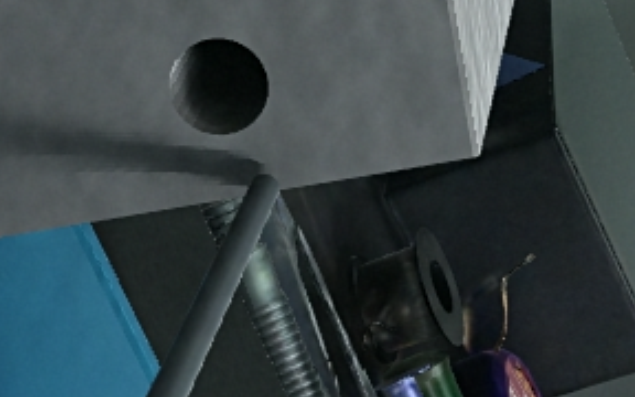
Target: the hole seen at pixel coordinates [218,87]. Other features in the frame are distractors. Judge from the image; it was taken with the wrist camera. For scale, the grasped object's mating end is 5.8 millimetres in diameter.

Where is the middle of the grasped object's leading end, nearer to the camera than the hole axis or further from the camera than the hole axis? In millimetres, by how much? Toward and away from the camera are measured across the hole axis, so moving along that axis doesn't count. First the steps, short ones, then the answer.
Leading end at (265, 186), hole at (218, 87)
Gap along the axis ≈ 1.7 mm
Pushed straight in, it lands at (269, 177)
Its miss has a component of 62.7 px further from the camera
Scale that way ≈ 11.78 px/mm
Offset = 62.7 / 11.78 = 5.3 mm
Final answer: 5.3 mm further
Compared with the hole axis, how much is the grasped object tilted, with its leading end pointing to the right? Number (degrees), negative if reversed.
1
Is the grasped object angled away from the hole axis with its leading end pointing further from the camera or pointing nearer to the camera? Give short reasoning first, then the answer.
If it were straight, the grasped object would be seen about 25° from end-on
It's seen about 39° from end-on
Its rear end leans 39 - 25 = 14° further from the camera, so its leading end points nearer to the camera
Final answer: Nearer
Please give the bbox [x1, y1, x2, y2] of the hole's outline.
[169, 38, 268, 134]
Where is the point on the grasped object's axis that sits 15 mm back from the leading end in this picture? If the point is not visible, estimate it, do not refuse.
(211, 302)
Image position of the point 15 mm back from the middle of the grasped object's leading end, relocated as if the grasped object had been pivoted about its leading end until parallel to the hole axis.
(232, 265)
